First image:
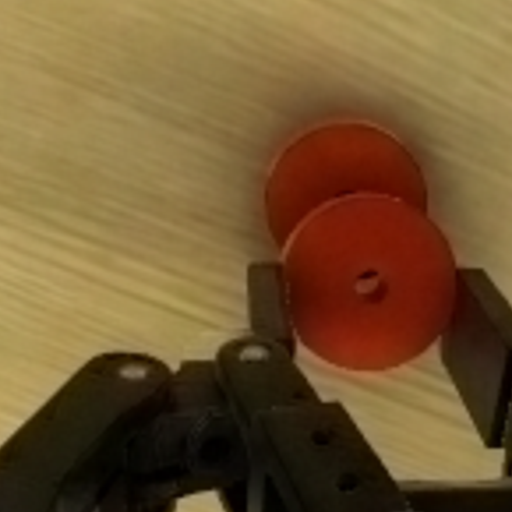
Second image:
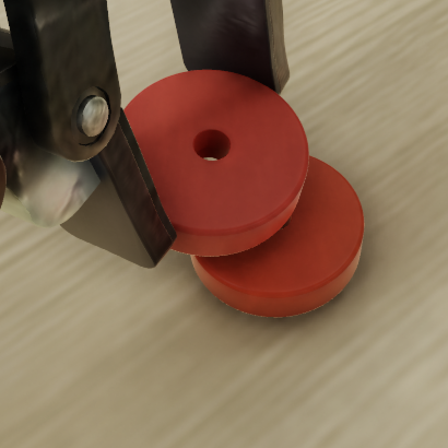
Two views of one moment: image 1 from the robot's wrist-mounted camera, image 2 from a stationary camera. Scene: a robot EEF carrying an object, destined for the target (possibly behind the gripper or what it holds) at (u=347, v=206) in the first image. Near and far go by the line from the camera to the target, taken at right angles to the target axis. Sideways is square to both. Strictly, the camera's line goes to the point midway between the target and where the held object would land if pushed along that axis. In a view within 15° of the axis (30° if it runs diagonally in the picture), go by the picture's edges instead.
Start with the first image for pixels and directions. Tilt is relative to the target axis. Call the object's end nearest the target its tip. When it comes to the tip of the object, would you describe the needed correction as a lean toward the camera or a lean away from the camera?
Toward
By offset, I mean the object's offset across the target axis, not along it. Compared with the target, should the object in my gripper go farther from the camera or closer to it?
It should go closer to the camera.
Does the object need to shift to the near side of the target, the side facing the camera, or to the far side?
near
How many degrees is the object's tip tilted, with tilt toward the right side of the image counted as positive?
-5.5°
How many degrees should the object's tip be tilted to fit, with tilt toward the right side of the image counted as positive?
5.5°
